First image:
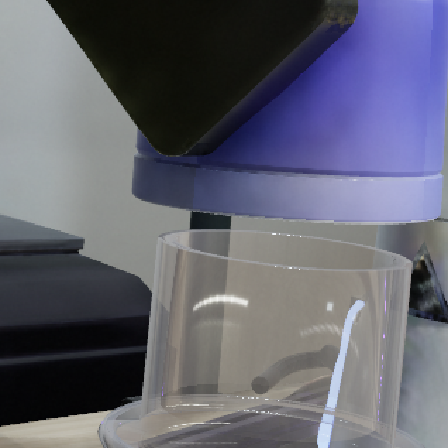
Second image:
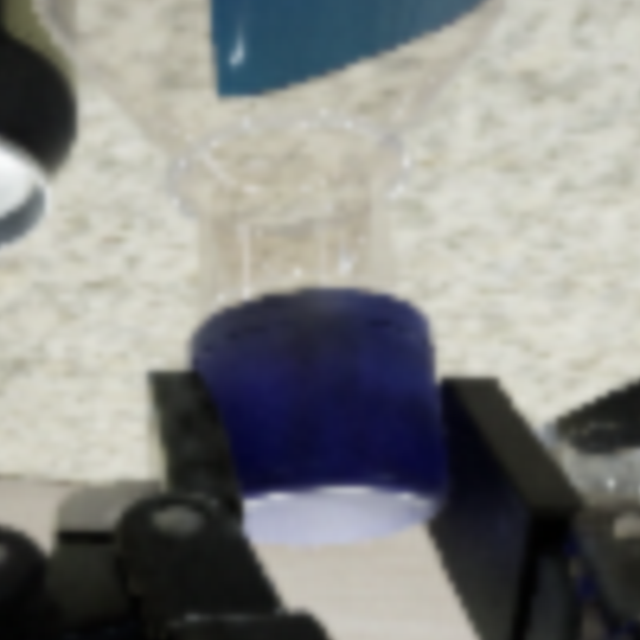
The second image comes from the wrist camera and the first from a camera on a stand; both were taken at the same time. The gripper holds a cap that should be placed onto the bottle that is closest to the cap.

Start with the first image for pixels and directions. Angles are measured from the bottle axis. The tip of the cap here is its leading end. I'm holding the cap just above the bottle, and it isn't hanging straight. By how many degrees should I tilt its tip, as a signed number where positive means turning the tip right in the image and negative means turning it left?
-2°
